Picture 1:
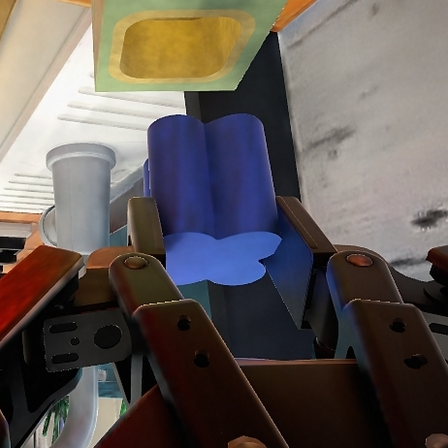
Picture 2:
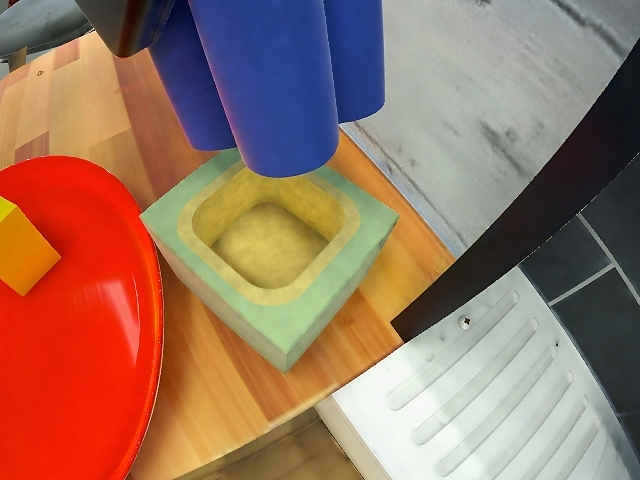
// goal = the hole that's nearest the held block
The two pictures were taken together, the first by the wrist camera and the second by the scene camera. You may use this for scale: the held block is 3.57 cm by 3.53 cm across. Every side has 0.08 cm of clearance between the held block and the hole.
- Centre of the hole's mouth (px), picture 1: (177, 50)
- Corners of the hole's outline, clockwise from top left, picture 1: (127, 17), (249, 16), (218, 77), (117, 78)
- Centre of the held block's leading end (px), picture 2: (284, 113)
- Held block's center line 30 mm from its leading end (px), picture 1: (208, 232)
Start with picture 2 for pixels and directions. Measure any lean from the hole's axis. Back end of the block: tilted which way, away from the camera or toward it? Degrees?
Away from the camera, 8°
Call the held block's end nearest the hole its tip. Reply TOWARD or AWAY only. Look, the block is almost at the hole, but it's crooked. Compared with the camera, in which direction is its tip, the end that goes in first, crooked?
TOWARD
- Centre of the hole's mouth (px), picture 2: (268, 216)
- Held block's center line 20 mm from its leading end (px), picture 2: (264, 25)
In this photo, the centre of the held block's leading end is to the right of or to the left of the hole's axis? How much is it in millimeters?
Right, 3.9 mm
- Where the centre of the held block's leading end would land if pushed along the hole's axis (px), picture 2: (281, 207)
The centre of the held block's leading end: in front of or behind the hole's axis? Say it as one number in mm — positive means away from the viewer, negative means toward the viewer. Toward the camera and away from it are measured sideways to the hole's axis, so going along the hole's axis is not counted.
3.1
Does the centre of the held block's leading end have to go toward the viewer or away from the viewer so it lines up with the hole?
Toward
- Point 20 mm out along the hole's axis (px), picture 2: (266, 170)
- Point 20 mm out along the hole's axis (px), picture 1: (181, 106)
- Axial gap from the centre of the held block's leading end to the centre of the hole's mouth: 35.0 mm
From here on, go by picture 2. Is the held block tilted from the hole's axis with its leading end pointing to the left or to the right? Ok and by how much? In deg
Right, 13°
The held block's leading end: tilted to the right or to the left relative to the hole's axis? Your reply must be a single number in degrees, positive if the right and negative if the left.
13
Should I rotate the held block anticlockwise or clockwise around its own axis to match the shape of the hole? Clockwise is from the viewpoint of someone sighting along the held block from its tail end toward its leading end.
Clockwise
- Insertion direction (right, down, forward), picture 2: [-0.11, 0.50, 0.86]
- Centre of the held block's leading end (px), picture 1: (200, 149)
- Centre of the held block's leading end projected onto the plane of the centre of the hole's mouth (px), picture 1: (191, 51)
